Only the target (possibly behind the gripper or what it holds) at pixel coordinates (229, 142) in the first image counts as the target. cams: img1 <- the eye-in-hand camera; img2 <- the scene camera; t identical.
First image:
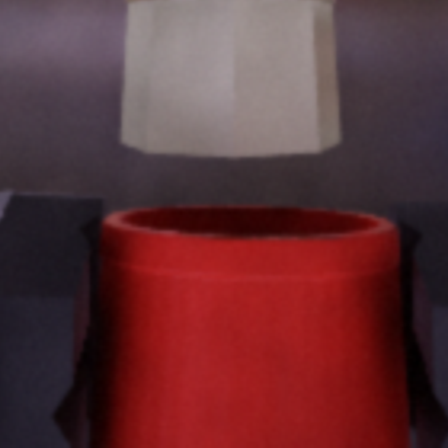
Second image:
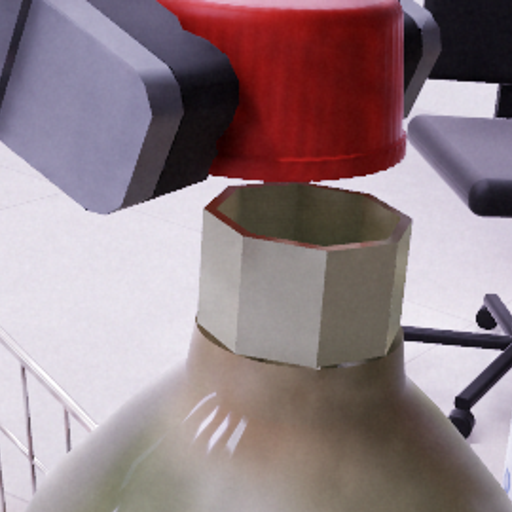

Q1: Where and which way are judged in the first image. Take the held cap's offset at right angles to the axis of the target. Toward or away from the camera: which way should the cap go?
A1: Away from the camera
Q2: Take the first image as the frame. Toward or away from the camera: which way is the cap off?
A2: Toward the camera
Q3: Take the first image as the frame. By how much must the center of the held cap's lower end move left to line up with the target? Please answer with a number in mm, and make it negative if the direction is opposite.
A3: 2
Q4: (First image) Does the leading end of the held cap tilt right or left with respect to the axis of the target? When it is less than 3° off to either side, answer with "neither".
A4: neither
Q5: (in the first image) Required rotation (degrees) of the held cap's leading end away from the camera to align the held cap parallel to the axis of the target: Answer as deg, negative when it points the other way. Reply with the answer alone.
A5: -4.5
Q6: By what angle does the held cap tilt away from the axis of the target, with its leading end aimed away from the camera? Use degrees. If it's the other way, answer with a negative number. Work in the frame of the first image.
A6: 4.5
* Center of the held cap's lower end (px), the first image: (248, 219)
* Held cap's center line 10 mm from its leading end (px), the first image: (249, 347)
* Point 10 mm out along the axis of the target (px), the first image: (229, 250)
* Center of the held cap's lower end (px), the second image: (279, 149)
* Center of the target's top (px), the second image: (310, 213)
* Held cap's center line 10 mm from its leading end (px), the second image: (279, 67)
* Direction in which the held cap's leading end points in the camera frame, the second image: [-0.07, 0.92, 0.39]
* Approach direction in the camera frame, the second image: [-0.15, 0.90, 0.41]
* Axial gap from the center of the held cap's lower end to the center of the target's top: 6 mm
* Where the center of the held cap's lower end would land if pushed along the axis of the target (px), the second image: (276, 196)
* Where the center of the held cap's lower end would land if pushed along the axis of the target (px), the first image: (247, 149)
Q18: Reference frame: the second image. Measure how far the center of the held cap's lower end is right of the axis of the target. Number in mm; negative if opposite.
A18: -4
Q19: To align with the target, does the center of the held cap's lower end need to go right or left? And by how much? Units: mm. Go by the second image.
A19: 4 mm right
